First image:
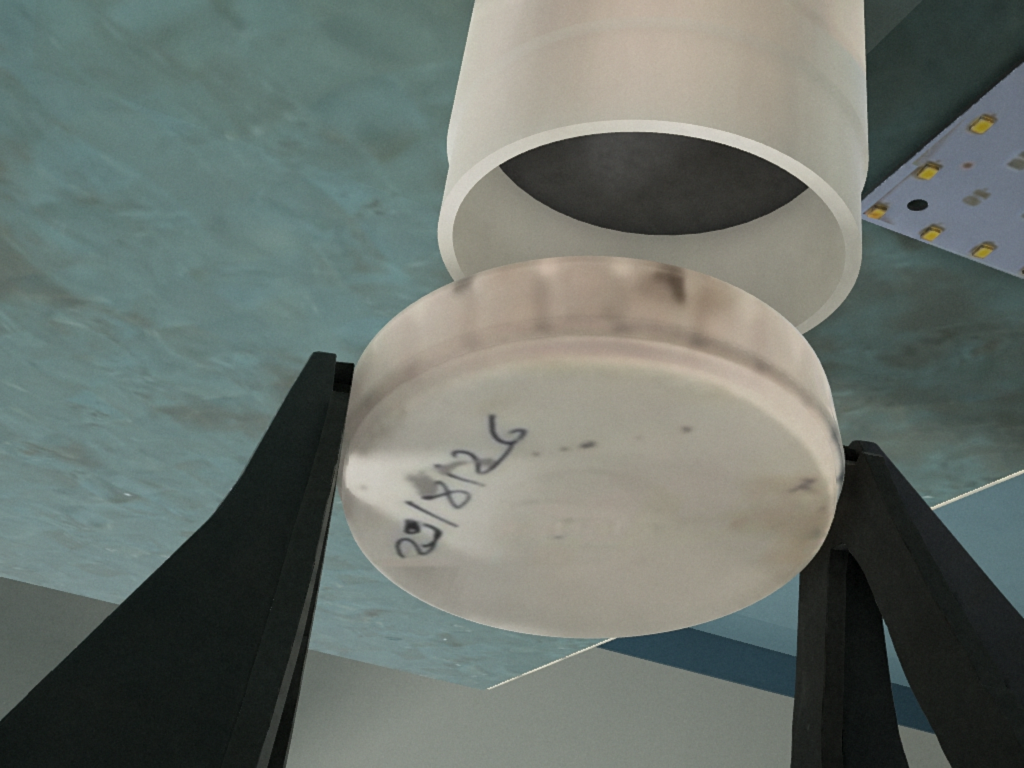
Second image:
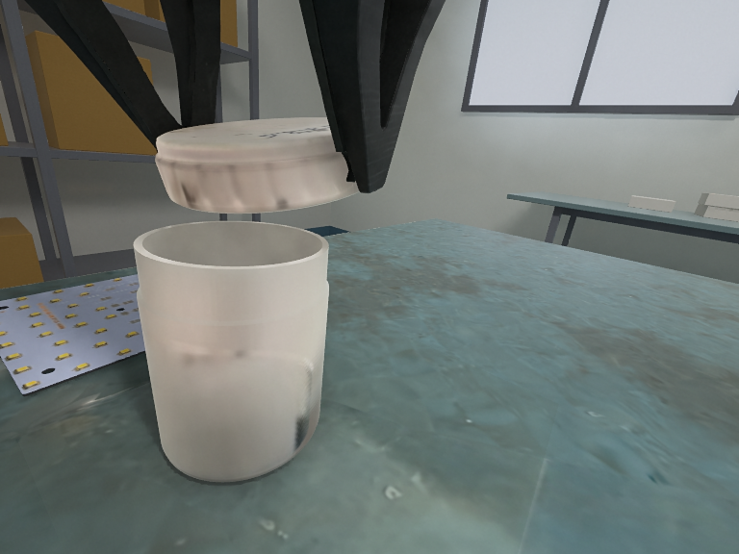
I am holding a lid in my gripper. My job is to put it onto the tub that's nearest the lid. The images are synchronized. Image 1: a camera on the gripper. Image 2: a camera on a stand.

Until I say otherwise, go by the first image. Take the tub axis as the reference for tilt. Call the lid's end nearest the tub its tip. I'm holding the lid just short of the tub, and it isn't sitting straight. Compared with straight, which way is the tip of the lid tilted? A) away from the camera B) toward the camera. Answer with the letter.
A
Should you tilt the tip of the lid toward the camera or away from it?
toward
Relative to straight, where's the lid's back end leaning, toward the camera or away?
It's leaning toward the camera.
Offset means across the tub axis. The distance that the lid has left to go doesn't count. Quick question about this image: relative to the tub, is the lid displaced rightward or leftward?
It's displaced leftward.
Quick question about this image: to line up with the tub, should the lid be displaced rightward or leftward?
It should be displaced rightward.
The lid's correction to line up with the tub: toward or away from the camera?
Toward
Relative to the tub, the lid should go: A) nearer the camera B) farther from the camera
A
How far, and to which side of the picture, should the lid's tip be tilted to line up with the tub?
5° to the right
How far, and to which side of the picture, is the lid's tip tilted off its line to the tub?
5° to the left
